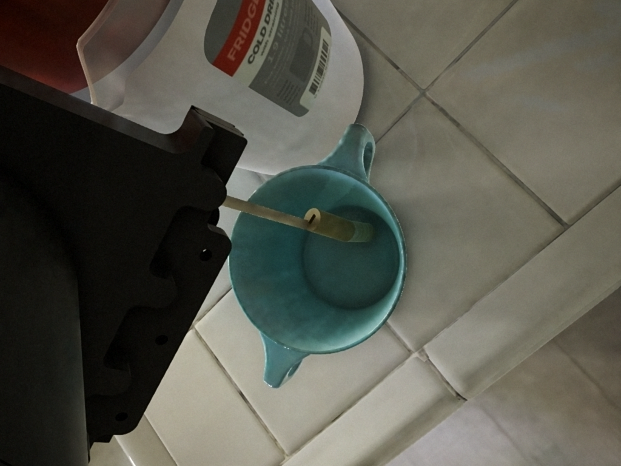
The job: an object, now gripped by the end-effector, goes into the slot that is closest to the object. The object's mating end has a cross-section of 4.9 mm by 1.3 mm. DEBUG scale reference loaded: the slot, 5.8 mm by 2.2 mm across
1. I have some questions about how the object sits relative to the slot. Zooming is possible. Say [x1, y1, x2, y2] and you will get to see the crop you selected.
[260, 180, 360, 280]
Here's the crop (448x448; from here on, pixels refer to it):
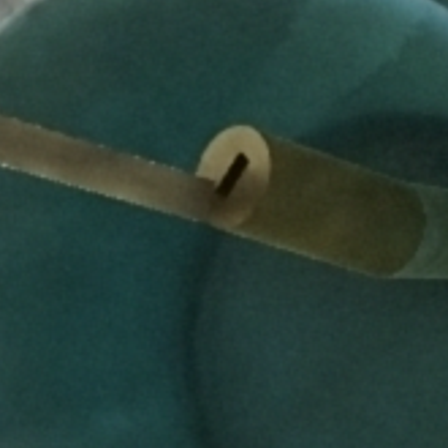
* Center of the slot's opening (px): (231, 176)
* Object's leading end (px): (206, 201)
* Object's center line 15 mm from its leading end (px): (111, 173)
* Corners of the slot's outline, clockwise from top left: (240, 150), (250, 160), (223, 203), (213, 192)
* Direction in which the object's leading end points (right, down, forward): [0.67, 0.19, 0.72]
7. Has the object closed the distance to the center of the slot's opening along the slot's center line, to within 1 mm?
Yes
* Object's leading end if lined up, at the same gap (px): (231, 176)
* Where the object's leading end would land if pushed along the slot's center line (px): (206, 201)
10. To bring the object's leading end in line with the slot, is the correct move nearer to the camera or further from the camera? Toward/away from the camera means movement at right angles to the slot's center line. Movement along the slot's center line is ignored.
Nearer
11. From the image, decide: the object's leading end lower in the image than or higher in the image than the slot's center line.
Lower
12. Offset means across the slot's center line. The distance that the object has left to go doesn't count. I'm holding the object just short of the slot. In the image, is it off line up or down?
down
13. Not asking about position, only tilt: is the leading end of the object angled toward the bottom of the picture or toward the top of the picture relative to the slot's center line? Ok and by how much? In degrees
1° up
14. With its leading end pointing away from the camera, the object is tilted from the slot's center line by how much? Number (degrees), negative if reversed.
2
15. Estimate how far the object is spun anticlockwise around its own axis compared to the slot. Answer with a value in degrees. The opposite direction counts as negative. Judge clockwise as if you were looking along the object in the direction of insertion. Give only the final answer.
22
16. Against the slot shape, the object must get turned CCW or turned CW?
CW
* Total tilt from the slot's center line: 2°
